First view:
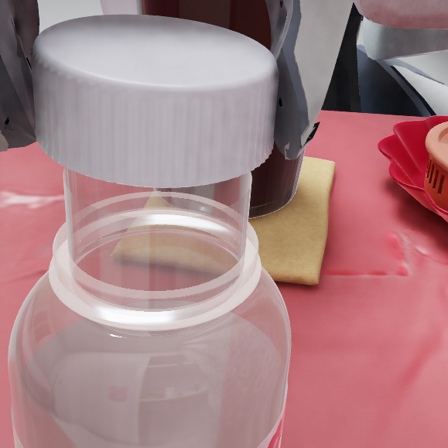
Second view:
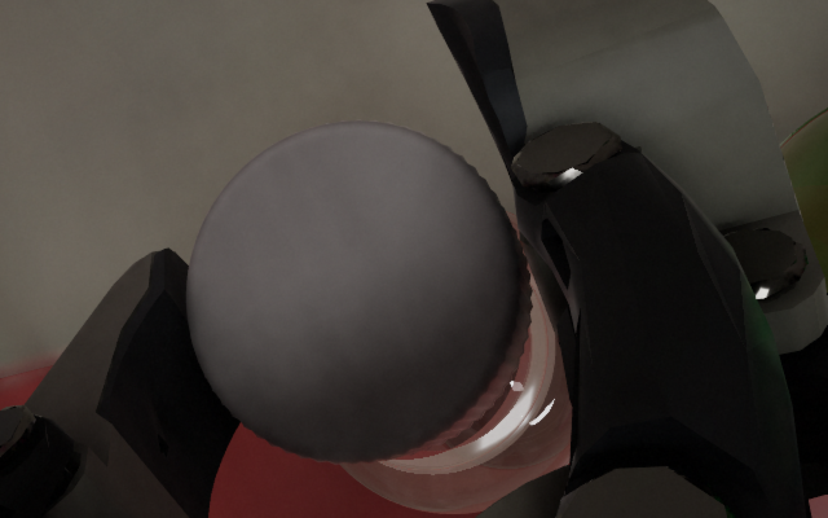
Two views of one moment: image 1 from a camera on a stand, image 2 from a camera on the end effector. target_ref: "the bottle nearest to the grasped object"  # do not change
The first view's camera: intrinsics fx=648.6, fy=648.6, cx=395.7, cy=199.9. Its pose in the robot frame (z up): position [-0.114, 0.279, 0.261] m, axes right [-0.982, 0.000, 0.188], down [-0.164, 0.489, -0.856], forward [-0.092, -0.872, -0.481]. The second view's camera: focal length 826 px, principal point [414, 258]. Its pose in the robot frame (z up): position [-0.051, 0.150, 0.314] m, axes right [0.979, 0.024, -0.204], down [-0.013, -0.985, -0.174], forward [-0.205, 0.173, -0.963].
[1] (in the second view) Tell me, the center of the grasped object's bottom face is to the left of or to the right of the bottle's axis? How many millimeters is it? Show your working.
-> Leading end at [378, 301], bottle at [421, 343]
Gap along the axis ≈ 26.6 mm
Pushed straight on, it lands at [417, 320]
Its miss has a component of 4.7 px left
Scale that way ≈ 5.8 px/mm
Offset = 4.7 / 5.8 = 0.8 mm
So: 0.8 mm left

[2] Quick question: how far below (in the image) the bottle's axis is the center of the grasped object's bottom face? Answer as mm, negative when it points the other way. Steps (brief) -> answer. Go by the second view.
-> Leading end at [378, 301], bottle at [421, 343]
Gap along the axis ≈ 26.6 mm
Pushed straight on, it lands at [417, 320]
Its miss has a component of 22.7 px toward the top of the picture
Scale that way ≈ 5.92 px/mm
Offset = 22.7 / 5.92 = 3.8 mm
So: -3.8
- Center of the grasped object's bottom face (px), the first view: [161, 135]
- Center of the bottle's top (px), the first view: [161, 238]
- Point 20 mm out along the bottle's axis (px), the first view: [162, 156]
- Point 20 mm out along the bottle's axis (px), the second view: [395, 333]
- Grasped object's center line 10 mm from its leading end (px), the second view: [359, 292]
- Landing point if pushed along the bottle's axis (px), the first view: [159, 248]

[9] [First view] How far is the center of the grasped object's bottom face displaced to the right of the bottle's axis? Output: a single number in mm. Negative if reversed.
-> -0.2
